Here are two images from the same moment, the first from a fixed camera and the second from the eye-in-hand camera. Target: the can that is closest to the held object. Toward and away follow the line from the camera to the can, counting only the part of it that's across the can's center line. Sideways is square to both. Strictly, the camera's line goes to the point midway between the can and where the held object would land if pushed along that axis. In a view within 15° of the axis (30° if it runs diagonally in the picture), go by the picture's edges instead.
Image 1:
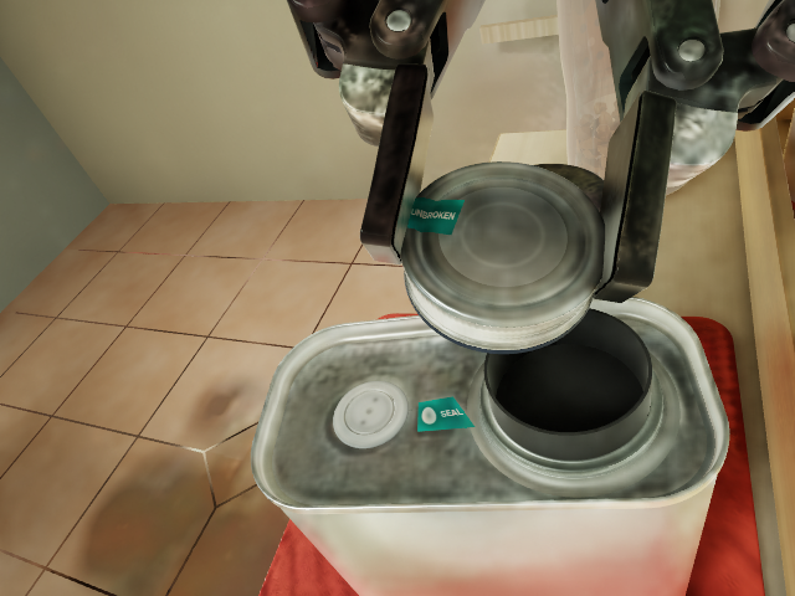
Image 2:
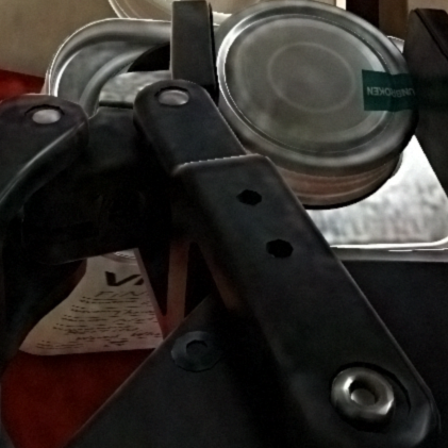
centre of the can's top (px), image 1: [564, 364]
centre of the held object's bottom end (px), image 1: [498, 269]
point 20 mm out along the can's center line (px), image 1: [558, 307]
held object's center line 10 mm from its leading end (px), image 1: [501, 242]
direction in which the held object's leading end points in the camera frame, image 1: [0.08, 0.53, 0.84]
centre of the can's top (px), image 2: [198, 113]
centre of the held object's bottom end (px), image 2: [298, 115]
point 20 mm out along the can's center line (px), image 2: [230, 73]
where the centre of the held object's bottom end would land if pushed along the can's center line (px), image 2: [254, 157]
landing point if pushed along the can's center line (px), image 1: [510, 335]

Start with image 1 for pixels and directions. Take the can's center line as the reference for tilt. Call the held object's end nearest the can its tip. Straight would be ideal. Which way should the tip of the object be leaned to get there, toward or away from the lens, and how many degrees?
Toward the lens, 12.8°

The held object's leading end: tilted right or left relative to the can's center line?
left

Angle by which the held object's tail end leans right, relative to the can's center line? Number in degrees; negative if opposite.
10.4

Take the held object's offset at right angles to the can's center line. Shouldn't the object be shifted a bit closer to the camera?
Yes

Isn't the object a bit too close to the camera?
No
